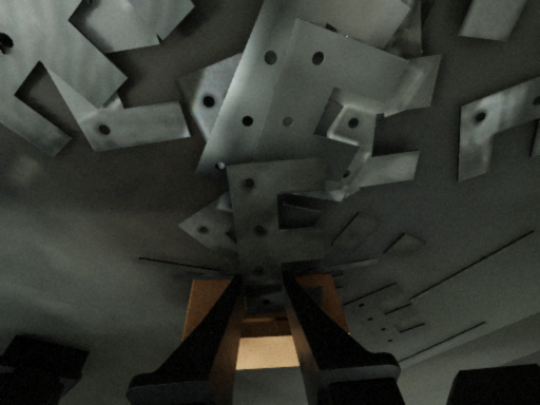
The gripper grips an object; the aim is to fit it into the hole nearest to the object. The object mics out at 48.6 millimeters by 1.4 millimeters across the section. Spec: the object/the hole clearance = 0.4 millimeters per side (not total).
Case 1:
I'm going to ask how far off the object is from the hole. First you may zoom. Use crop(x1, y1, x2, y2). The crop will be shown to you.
crop(180, 140, 400, 360)
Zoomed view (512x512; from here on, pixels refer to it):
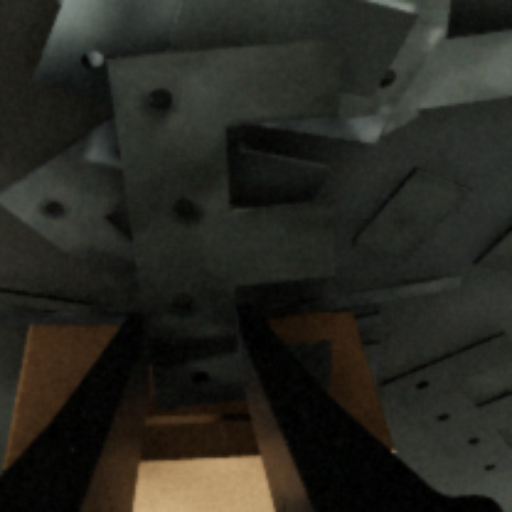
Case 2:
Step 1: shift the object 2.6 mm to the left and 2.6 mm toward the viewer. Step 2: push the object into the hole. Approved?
No. Tilt the object's back end 7.4° to the right and 9.1° toward the viewer, pivoting on its leading end. Then make that move, and guide it straight in.
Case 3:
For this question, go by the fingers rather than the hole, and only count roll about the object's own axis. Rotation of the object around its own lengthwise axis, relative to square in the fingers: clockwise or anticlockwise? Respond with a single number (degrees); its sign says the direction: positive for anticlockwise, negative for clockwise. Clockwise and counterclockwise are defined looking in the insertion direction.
1.5
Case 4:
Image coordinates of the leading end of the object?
x=244, y=397
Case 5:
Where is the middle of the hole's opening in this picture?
x=232, y=417
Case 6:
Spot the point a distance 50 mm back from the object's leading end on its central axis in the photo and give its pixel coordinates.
x=235, y=252
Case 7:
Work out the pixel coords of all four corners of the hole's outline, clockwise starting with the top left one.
x=144, y=417, x=317, y=409, x=319, y=417, x=144, y=425
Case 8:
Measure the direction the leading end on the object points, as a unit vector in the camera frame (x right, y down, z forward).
[0.07, 0.89, 0.45]
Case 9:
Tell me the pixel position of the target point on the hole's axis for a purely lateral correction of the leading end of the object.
x=233, y=404
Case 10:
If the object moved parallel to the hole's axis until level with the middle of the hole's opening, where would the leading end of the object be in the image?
x=242, y=410
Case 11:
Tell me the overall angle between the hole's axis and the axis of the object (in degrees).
11.8°
